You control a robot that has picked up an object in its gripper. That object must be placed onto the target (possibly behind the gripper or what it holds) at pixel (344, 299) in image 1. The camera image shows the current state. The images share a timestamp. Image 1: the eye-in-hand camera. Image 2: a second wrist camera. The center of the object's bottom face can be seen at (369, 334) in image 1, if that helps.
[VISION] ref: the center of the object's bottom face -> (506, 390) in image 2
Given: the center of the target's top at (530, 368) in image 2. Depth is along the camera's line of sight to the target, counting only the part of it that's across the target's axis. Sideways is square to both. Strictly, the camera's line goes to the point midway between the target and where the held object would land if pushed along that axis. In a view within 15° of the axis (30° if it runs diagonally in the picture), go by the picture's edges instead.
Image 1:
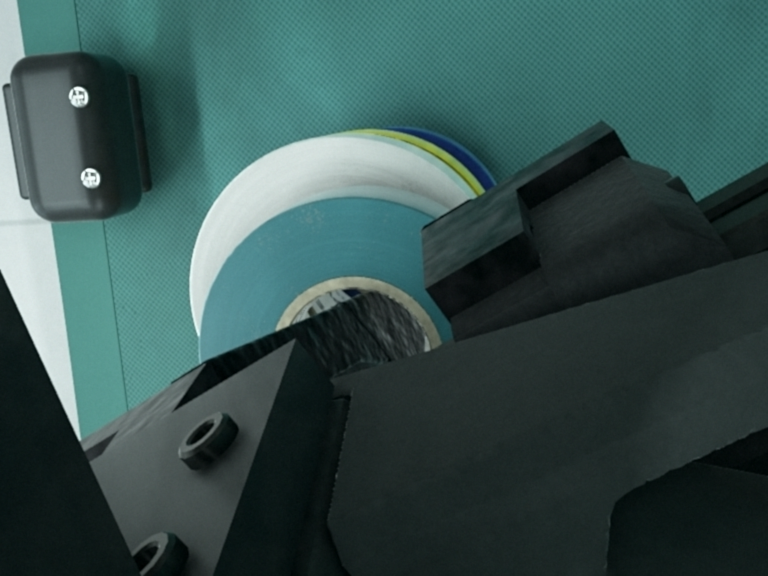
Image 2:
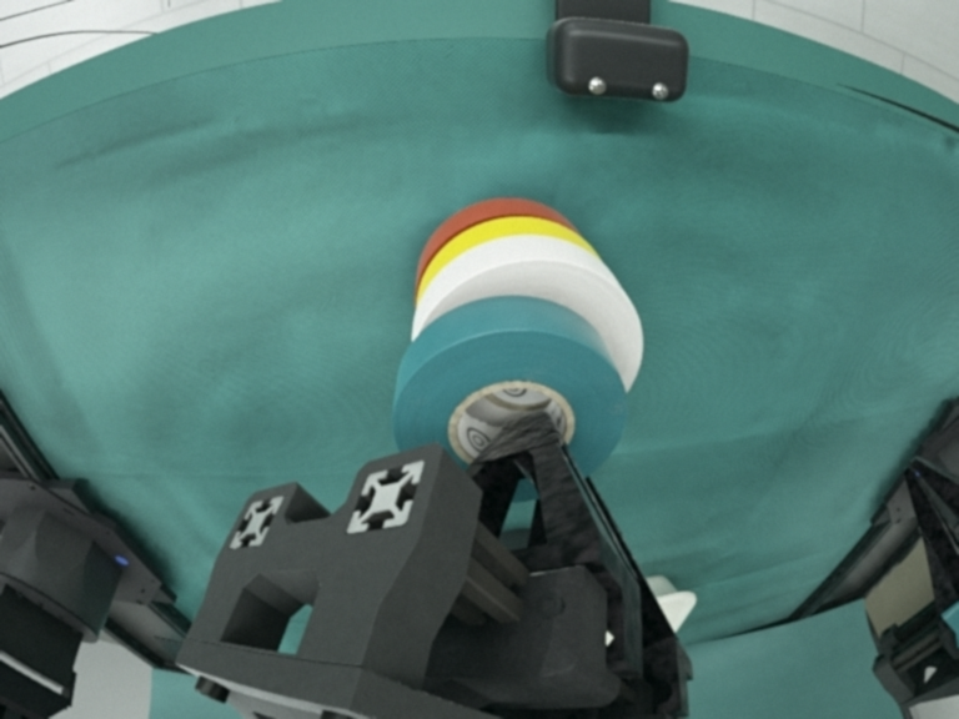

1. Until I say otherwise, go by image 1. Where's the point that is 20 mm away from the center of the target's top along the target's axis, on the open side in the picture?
(328, 321)
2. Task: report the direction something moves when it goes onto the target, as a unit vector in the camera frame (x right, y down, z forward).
[0.12, -0.22, 0.97]
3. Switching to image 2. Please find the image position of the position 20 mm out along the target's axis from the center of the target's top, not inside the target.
(540, 409)
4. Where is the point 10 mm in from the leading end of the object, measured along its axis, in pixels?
(509, 411)
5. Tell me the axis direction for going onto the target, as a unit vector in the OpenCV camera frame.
[-0.07, -0.59, 0.81]
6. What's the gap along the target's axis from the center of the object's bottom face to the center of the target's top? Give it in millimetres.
3 mm
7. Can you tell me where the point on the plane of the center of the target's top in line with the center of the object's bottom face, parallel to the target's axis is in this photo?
(505, 384)
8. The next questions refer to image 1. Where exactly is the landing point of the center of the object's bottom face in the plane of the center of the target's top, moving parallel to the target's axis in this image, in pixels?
(371, 330)
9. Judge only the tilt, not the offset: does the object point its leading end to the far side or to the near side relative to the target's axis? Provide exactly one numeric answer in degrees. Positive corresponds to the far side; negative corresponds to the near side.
-2
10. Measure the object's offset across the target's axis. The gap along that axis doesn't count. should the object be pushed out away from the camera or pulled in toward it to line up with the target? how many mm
pulled in toward the camera, 3 mm
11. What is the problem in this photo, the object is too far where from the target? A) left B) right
B
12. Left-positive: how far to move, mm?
10 mm
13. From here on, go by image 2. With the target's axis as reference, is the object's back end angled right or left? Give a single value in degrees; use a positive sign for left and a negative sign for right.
1
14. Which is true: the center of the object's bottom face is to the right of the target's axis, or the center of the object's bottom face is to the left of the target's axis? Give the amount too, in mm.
9 mm left
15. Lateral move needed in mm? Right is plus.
9 mm
